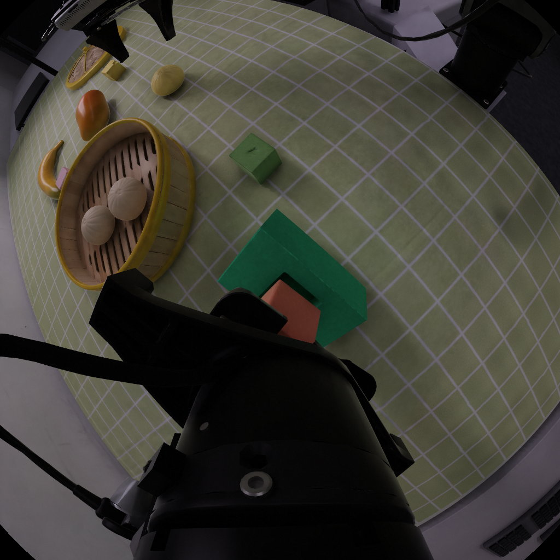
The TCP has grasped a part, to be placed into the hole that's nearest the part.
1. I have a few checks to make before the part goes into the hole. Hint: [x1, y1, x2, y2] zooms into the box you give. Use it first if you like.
[230, 210, 370, 350]
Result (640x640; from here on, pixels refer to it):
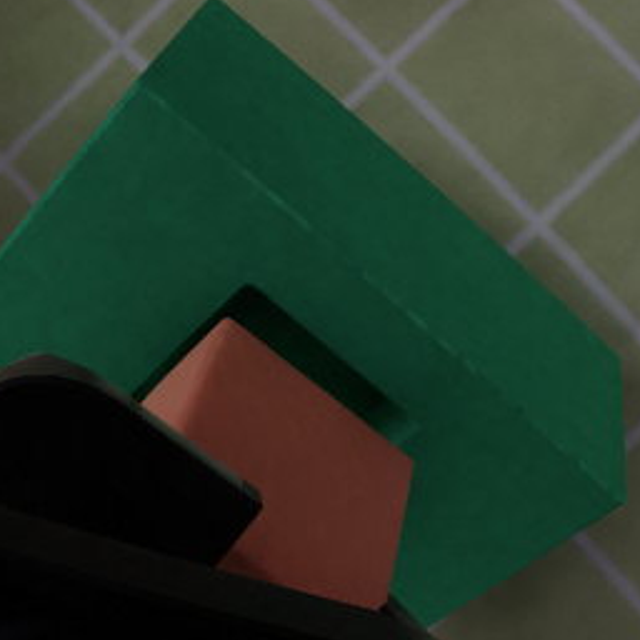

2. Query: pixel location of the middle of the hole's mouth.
(262, 419)

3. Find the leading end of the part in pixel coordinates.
(249, 457)

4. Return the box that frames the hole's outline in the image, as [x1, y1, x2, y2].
[112, 280, 423, 537]

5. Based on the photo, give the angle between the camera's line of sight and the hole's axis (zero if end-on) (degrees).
40°

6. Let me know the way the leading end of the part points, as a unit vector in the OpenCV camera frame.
[0.25, -0.53, 0.81]

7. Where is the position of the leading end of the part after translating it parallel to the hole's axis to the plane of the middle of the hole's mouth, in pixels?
(275, 388)

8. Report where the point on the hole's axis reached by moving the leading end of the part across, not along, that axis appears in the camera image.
(236, 489)

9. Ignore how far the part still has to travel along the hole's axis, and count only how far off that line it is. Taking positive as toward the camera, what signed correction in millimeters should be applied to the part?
-6.8 mm

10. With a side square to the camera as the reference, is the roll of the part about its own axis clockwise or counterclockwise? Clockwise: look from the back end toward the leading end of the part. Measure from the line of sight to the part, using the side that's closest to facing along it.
clockwise
